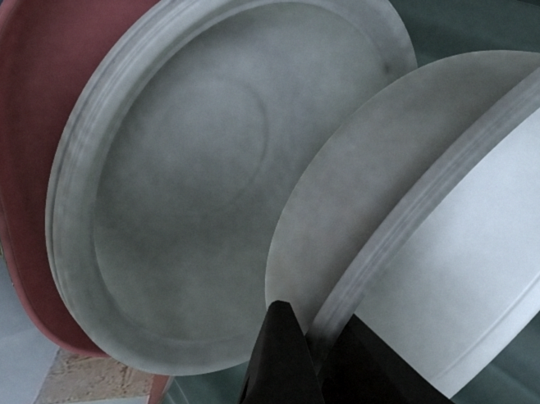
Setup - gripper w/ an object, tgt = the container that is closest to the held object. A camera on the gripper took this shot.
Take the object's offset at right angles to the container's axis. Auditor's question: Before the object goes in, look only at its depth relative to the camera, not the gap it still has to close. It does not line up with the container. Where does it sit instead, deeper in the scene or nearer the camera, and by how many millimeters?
Deeper in the scene, 7.2 mm
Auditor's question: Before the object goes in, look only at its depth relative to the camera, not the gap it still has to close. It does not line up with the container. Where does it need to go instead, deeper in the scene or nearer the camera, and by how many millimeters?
Nearer the camera, 7.2 mm
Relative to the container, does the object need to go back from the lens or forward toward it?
Forward toward the lens, 7.2 mm.
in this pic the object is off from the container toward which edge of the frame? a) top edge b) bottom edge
a
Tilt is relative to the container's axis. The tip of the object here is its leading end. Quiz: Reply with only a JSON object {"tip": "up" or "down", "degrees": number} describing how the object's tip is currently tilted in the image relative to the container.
{"tip": "up", "degrees": 8}
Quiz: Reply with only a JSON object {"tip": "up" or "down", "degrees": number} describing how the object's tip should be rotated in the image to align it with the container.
{"tip": "down", "degrees": 8}
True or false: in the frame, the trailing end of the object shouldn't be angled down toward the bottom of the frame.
True
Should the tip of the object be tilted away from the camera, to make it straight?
Yes
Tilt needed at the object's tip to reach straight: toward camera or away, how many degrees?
Away, 3°
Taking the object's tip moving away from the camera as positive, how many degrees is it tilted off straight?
-3°
